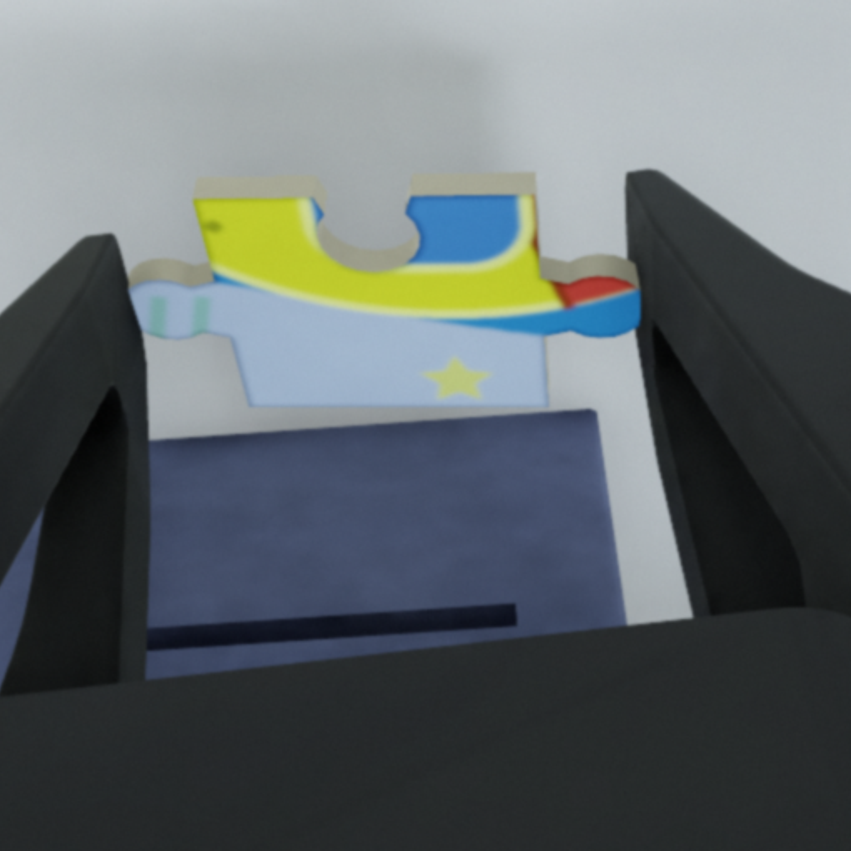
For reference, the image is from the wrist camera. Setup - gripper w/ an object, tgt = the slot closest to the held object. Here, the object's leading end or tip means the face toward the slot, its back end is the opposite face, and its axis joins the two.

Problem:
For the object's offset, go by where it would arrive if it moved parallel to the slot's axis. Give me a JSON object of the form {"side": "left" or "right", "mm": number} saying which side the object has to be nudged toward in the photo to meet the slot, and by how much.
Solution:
{"side": "left", "mm": 14}
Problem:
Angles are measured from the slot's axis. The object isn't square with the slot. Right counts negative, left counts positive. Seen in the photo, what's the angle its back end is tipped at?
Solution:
3°
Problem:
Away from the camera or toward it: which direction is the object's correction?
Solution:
Away from the camera.
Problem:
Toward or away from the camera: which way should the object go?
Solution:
Away from the camera
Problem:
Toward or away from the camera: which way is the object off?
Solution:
Toward the camera
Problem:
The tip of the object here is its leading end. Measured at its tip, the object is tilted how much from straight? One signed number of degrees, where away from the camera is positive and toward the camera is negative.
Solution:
+12°
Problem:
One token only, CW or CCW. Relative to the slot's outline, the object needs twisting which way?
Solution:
CCW
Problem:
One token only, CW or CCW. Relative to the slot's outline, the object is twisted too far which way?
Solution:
CW
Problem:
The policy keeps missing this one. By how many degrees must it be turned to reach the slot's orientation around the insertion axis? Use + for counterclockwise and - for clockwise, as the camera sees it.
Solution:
6°
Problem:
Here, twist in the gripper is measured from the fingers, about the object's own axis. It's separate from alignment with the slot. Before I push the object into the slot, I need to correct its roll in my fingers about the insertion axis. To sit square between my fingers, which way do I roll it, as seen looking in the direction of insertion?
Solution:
Counterclockwise
